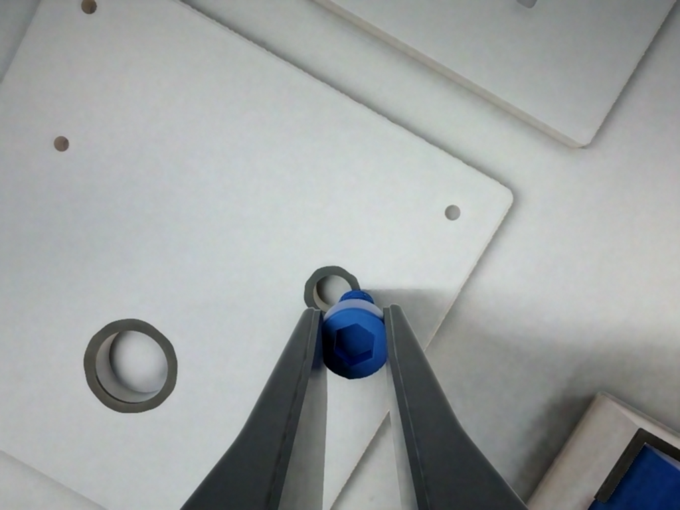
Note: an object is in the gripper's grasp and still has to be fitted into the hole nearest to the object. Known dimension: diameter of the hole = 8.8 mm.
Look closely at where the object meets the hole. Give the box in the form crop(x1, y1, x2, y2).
crop(290, 230, 420, 360)
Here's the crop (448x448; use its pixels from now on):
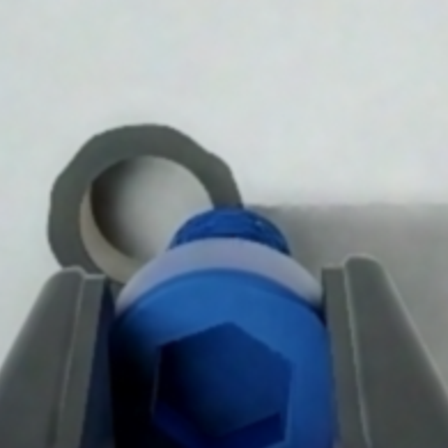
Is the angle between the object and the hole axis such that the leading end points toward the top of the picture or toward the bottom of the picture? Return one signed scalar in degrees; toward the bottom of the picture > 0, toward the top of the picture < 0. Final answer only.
-2
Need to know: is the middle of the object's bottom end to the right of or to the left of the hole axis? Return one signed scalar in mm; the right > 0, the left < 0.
5
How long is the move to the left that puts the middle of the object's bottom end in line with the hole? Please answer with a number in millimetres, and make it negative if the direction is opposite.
5
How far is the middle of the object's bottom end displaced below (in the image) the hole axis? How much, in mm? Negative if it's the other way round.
3
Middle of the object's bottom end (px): [228, 268]
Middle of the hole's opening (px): [146, 223]
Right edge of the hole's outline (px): [215, 224]
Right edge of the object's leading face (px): [293, 268]
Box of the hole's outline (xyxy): [77, 155, 214, 290]
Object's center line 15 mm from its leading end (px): [224, 327]
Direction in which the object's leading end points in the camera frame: [0.04, -0.14, 0.99]
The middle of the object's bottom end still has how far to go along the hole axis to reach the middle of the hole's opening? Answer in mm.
Unclear from nearly end-on: about 0 to 8 mm. A look from the side would settle it.
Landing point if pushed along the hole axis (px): [228, 264]
